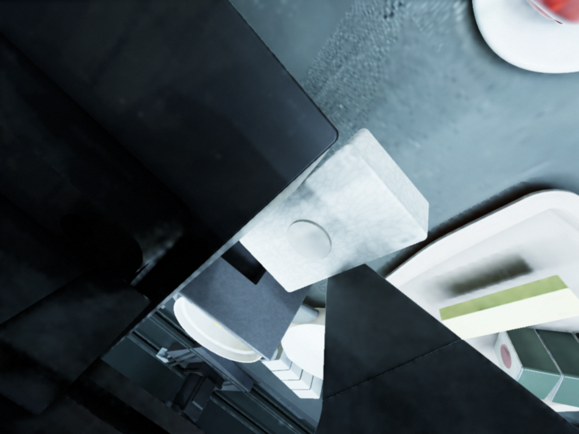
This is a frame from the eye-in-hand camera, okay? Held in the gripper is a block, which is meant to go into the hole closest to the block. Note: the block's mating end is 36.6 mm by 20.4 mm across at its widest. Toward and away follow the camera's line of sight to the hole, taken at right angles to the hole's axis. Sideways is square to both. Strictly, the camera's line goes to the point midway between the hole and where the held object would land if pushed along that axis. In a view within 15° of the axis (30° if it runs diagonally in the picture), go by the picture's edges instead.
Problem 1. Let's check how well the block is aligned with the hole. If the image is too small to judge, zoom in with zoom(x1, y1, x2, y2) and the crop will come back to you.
zoom(130, 70, 460, 400)
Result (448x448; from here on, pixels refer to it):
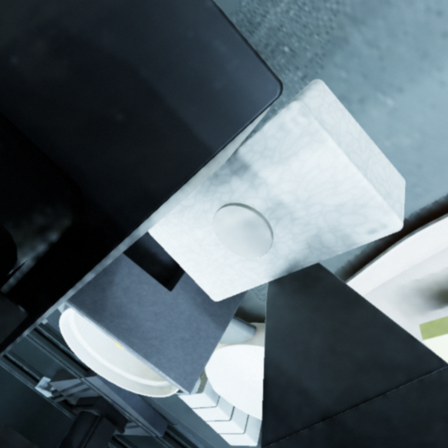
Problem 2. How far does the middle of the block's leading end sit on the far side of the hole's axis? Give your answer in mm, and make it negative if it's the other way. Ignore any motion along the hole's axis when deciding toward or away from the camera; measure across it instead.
3.2
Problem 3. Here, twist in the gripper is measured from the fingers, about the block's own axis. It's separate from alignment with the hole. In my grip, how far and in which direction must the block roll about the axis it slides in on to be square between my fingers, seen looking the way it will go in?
5° counterclockwise
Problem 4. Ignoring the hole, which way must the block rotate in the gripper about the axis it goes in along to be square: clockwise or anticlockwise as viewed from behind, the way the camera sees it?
anticlockwise
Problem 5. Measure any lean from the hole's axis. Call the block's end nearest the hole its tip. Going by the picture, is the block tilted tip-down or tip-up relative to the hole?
tip-down
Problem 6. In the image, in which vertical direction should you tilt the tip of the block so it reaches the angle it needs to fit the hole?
Up
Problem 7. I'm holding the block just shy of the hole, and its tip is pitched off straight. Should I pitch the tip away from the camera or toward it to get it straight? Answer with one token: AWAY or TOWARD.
AWAY
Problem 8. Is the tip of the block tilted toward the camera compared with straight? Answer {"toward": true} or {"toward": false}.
{"toward": true}
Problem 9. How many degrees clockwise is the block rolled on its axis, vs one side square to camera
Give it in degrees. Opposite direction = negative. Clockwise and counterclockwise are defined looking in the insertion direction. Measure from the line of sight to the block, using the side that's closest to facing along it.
-15
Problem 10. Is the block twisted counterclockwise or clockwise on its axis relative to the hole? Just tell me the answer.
clockwise
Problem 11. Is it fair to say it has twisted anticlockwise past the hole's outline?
No
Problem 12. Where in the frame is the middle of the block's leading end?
(195, 249)
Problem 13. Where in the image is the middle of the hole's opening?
(154, 248)
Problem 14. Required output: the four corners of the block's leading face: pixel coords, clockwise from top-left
(145, 230), (177, 201), (237, 266), (214, 303)
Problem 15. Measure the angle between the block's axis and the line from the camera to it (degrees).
38
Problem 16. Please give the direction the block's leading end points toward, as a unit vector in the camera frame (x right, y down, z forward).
[-0.58, 0.45, 0.68]
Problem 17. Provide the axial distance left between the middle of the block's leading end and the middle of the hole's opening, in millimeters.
33.4
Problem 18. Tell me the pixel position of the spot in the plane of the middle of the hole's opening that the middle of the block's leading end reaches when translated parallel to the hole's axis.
(169, 261)
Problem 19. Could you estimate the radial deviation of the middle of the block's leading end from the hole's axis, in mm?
9.6
